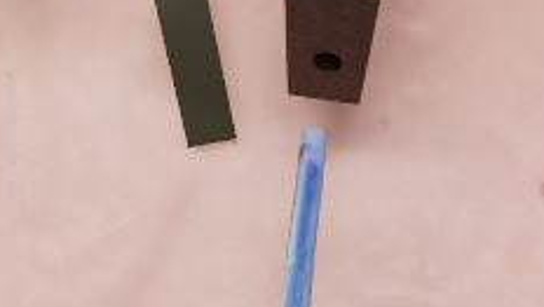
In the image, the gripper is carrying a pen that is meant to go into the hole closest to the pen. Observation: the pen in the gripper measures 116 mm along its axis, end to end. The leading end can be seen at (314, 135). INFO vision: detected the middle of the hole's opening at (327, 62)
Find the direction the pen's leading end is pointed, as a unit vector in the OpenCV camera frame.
[0.08, -0.94, 0.34]
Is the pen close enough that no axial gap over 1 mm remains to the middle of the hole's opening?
no
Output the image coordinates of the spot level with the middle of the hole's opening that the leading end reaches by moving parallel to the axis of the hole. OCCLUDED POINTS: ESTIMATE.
(324, 68)
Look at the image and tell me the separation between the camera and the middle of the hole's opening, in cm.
15.8 cm
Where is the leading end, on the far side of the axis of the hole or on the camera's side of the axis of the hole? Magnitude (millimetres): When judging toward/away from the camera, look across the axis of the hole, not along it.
3.1 mm to the far side
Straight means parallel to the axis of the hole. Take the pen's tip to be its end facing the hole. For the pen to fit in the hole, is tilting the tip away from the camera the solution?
No
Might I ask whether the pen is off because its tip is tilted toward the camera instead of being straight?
No
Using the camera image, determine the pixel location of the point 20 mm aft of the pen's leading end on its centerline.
(307, 198)
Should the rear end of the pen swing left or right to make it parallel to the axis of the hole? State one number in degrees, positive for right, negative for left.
-3
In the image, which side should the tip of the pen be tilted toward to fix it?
Right
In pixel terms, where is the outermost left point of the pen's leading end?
(300, 133)
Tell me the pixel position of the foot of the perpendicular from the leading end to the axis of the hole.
(316, 130)
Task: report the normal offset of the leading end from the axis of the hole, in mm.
3.1
